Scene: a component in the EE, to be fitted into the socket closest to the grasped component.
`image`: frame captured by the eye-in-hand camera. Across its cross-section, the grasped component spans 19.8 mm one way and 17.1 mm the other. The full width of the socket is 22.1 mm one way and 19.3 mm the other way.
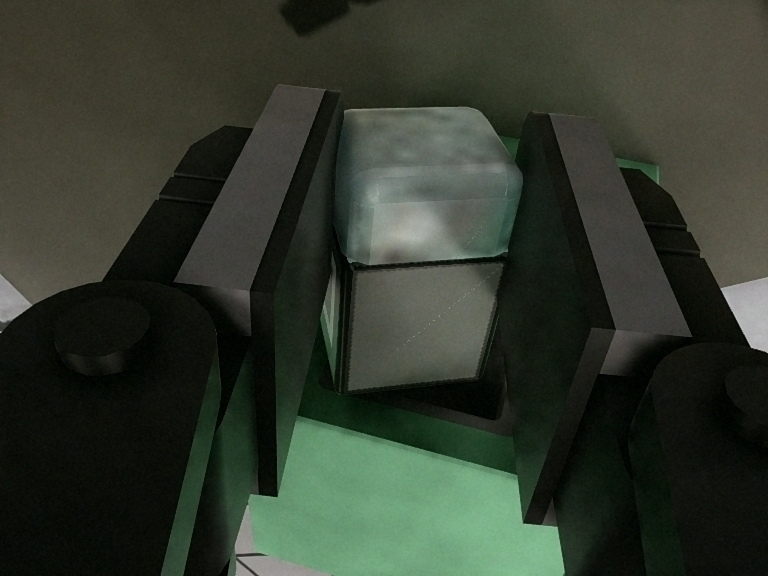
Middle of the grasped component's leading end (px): (396, 344)
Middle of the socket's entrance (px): (433, 349)
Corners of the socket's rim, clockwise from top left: (377, 287), (520, 321), (500, 422), (337, 379)
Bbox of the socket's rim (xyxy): [337, 287, 520, 422]
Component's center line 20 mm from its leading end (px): (413, 227)
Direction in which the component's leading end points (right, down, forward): [-0.09, 0.75, 0.66]
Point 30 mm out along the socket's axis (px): (461, 167)
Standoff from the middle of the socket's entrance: 1.9 mm
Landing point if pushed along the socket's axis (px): (395, 354)

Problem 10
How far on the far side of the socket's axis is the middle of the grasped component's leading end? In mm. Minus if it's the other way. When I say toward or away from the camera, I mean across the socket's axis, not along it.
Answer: -1.9

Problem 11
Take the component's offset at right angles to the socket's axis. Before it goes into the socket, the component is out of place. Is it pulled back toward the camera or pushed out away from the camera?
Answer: Pulled back

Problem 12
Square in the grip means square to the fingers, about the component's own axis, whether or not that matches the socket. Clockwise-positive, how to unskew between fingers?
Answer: +16°

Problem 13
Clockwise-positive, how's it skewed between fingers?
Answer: -16°

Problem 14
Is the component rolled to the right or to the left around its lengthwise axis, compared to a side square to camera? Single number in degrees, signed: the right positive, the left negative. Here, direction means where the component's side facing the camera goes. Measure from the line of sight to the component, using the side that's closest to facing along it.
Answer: +19

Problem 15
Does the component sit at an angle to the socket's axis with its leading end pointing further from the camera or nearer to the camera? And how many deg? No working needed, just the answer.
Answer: 1 degree nearer

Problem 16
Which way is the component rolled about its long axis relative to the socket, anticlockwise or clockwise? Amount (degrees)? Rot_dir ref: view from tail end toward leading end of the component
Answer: 28 degrees anticlockwise

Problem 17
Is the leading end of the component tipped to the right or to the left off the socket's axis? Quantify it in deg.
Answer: 1 degree left
